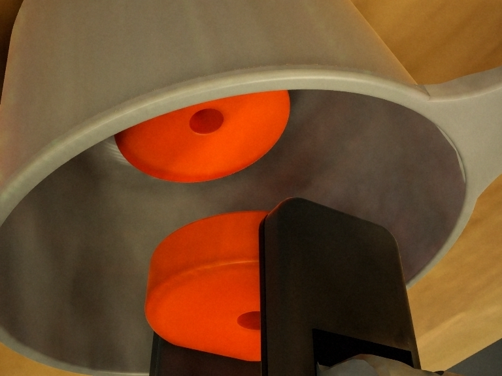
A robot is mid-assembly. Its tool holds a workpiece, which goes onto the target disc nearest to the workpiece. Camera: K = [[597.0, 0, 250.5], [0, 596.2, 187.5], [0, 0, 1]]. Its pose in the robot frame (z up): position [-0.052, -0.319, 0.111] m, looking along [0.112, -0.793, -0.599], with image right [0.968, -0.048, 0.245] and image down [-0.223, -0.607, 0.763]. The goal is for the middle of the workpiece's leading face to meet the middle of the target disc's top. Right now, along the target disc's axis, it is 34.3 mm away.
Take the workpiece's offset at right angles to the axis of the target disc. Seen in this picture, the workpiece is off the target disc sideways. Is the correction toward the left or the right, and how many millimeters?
Toward the left, 2 mm
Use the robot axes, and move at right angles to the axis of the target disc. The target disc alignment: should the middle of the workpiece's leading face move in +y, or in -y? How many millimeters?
+y, 3 mm
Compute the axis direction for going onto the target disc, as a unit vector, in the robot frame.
[0.00, 0.00, -1.00]
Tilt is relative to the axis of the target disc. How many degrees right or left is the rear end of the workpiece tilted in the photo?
14° left.
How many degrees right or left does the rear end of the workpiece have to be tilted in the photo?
14° right.
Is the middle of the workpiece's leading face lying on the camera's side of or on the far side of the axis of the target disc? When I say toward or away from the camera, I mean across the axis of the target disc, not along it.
Far side
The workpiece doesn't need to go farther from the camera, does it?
No, it doesn't.
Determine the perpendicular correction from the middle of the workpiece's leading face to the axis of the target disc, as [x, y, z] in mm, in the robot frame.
[-2.0, 2.6, 0.0]
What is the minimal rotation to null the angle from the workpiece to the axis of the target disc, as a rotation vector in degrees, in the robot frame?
[1, 14, 0]
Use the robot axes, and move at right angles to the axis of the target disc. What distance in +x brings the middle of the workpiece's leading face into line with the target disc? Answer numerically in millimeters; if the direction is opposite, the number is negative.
-2
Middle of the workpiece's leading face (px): (255, 268)
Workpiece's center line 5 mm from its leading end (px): (256, 293)
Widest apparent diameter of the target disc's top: 180 px
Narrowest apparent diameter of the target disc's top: 126 px
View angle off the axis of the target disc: 46°
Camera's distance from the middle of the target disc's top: 12.6 cm
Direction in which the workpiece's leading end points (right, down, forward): [0.00, -0.79, 0.62]
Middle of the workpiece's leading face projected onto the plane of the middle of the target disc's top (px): (215, 132)
